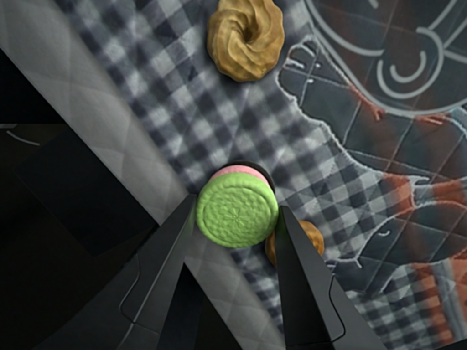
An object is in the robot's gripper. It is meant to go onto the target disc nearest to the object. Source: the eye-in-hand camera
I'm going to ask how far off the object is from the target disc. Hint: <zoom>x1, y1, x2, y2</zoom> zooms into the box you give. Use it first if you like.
<zoom>170, 160, 290, 280</zoom>
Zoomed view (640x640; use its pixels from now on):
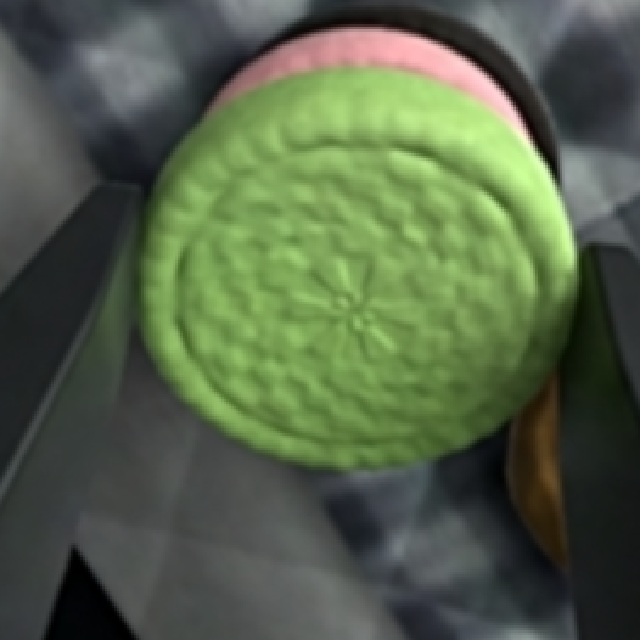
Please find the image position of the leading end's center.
(354, 249)
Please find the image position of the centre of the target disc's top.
(360, 232)
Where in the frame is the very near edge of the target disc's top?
(361, 52)
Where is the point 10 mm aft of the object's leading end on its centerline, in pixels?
(353, 310)
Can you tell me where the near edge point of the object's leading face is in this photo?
(355, 59)
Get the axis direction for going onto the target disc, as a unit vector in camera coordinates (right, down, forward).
[0.02, -0.27, 0.96]
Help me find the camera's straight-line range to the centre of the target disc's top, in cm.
10.3 cm
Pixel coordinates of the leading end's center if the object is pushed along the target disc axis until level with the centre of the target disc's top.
(354, 234)
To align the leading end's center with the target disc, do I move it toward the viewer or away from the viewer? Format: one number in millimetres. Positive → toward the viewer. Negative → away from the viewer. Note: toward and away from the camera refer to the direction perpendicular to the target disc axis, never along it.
0.2
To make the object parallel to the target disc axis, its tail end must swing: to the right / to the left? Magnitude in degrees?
0°
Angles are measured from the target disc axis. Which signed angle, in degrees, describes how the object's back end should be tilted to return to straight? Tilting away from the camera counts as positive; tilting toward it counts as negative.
-8°
